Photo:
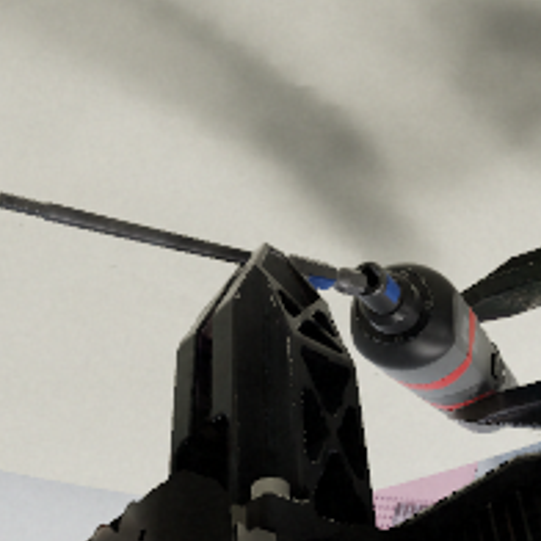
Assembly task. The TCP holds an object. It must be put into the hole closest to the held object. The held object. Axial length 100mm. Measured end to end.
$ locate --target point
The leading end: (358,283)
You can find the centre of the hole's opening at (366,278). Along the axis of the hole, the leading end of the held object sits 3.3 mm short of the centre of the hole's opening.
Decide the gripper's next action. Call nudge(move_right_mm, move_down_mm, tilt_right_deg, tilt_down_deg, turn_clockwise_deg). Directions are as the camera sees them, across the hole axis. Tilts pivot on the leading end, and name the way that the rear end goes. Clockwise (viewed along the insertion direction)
nudge(1.1, -2.5, 20, -7, 0)

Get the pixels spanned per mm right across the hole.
3.6

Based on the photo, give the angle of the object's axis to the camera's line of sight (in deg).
40.8°

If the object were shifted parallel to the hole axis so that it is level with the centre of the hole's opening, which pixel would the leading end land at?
(363,287)

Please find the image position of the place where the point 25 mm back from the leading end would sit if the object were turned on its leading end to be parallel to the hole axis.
(322,248)
